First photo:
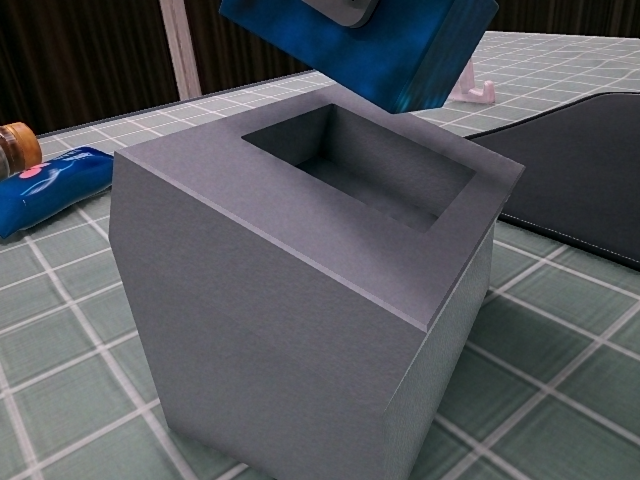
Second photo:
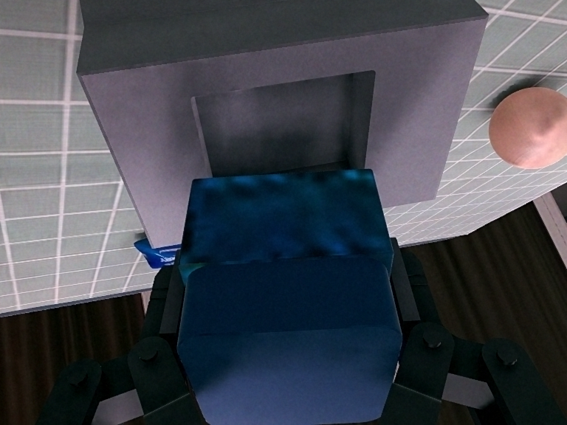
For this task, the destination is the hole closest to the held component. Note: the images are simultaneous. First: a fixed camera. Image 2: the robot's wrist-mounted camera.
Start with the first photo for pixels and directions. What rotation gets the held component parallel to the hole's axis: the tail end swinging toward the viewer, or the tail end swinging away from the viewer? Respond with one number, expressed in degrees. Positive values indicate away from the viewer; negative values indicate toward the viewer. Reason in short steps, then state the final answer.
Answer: If it were straight, the held component would be seen about 76° from end-on
It's seen about 82° from end-on
Its tail end leans 82 - 76 = 6° away from the viewer, so its leading end points toward the viewer
So: -6
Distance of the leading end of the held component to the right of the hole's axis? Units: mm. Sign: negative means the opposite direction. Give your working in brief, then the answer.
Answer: Leading end at (342, 65), hole at (369, 156)
Gap along the axis ≈ 22.4 mm
Pushed straight in, it lands at (323, 126)
Its miss has a component of 52.8 px to the left
Scale that way ≈ 2.85 px/mm
Offset = 52.8 / 2.85 = 18.5 mm
So: -18.5
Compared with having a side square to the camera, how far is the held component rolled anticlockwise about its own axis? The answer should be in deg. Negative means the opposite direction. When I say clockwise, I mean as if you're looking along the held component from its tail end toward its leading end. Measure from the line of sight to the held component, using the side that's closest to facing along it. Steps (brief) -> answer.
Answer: Across its leading end, its midline runs from (269, 23) to (421, 111)
Square to the camera, that would run from (257, 22) to (424, 106)
So it's rolled about 21° clockwise
So: -21
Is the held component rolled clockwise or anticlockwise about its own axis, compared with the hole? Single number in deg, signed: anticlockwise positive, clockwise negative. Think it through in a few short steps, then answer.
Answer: Across its leading end, its midline runs from (269, 23) to (421, 111)
Matched to the hole, that would run from (269, 23) to (421, 111)
So it's rolled about 0°
So: 0
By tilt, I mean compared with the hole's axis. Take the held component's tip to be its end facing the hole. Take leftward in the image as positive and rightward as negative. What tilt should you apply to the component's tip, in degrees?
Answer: -8°
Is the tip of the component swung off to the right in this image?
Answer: No.
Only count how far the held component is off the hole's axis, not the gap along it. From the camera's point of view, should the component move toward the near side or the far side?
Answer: Toward the near side.
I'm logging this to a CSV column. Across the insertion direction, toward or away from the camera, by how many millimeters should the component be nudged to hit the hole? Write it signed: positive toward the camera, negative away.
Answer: 12.9
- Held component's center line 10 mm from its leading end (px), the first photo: (355, 36)
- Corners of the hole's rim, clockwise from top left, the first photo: (238, 137), (332, 102), (477, 171), (424, 234)
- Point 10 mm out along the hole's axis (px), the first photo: (379, 129)
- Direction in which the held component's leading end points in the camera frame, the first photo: [-0.42, 0.80, 0.43]
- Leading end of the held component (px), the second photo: (286, 235)
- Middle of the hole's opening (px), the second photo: (288, 153)
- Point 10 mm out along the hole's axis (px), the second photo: (293, 171)
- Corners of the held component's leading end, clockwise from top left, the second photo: (191, 178), (373, 167), (361, 280), (218, 288)
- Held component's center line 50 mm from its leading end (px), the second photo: (291, 350)
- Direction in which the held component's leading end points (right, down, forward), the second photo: [-0.03, -0.70, 0.72]
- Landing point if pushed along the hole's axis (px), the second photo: (276, 194)
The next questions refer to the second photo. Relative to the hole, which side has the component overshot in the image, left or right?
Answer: Left
